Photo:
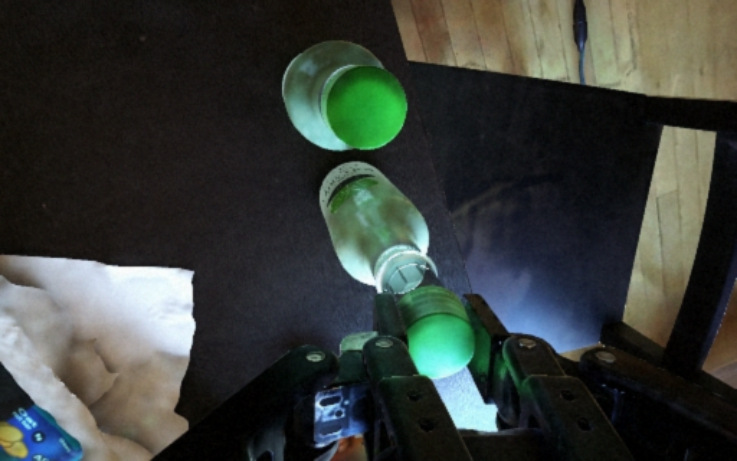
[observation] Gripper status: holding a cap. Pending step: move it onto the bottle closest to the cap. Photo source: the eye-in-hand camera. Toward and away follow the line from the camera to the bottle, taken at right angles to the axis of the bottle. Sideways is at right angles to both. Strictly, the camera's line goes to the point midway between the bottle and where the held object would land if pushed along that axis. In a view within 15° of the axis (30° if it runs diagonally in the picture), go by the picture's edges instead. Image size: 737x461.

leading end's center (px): [428, 317]

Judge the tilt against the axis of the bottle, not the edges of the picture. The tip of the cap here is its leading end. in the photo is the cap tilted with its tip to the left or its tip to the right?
right

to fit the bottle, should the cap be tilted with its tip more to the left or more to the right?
left
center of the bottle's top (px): [420, 300]

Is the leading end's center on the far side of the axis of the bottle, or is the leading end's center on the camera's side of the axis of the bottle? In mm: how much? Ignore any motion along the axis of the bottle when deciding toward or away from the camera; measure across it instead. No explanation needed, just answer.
far side, 2 mm

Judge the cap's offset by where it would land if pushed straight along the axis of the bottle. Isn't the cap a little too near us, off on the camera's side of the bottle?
No
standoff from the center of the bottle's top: 9 mm
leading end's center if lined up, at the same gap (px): [427, 312]
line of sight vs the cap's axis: 33 deg
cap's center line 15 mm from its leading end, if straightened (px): [442, 340]
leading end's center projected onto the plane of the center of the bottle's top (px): [421, 305]
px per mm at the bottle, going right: 2.7
